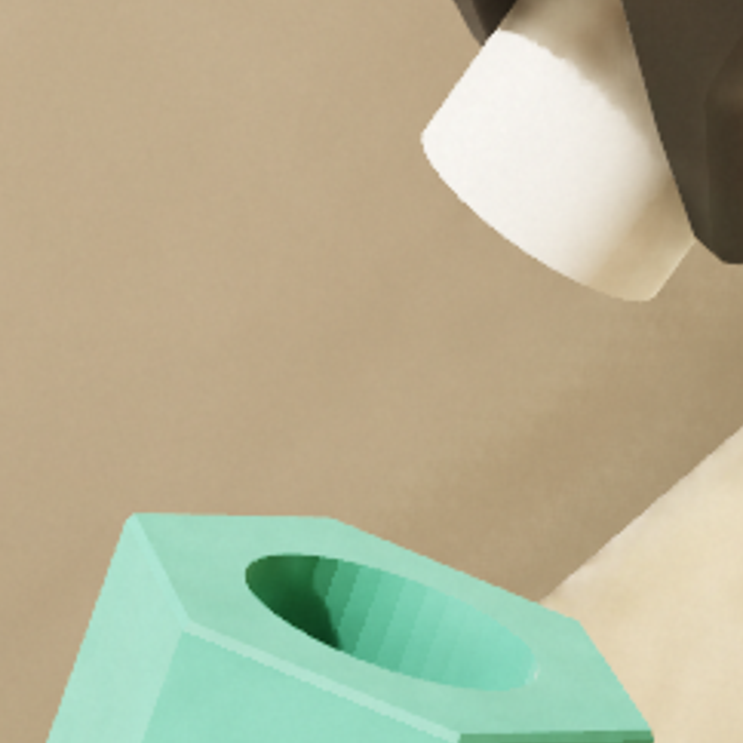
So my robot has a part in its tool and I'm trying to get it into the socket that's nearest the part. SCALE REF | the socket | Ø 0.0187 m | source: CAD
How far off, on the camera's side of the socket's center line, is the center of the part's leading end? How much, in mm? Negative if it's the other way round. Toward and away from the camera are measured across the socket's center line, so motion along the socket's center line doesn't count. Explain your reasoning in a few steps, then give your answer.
Leading end at (540, 212), socket at (392, 620)
Gap along the axis ≈ 27.0 mm
Pushed straight in, it lands at (390, 621)
Its miss has a component of 1.1 px closer to the camera
Scale that way ≈ 4.97 px/mm
Offset = 1.1 / 4.97 = 0.2 mm
Answer: 0.2
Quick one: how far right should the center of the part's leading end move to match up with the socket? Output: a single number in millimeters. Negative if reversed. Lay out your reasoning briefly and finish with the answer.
Leading end at (540, 212), socket at (392, 620)
Gap along the axis ≈ 27.0 mm
Pushed straight in, it lands at (390, 621)
Its miss has a component of 2.1 px left
Scale that way ≈ 16.61 px/mm
Offset = 2.1 / 16.61 = 0.1 mm
Answer: 0.1
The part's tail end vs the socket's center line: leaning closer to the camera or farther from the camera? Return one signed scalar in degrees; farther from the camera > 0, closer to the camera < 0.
-4
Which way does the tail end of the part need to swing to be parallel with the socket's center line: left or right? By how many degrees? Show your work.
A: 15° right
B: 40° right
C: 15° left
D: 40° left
Leading end at (540, 212)
10 mm back along its center line: (635, 80)
If it were straight, that would be at (597, 57)
The difference has a component of 43.3 px right
At about 16.95 px/mm, that's 43.3 / 16.95 = 2.6 mm
Its tail end leans asin(2.6 / 10) = 15° that way, so its leading end points left
Answer: C
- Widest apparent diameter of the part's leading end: 282 px
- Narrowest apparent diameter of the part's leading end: 79 px
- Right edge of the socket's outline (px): (538, 673)
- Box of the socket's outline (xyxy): [245, 554, 538, 690]
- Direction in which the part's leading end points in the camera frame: [-0.58, 0.78, 0.22]
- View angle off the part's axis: 74°
